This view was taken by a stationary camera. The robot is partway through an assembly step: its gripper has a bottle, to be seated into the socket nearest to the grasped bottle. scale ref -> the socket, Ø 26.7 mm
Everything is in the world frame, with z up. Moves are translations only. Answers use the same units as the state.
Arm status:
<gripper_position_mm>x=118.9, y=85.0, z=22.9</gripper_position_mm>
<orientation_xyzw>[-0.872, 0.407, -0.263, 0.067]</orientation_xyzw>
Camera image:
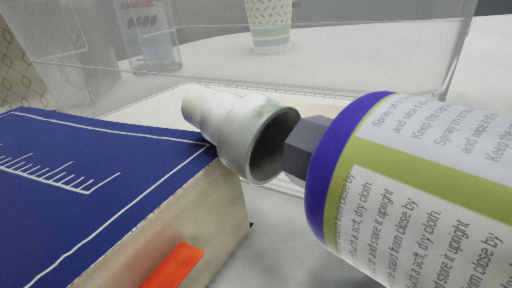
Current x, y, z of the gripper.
x=118.9, y=85.0, z=22.9
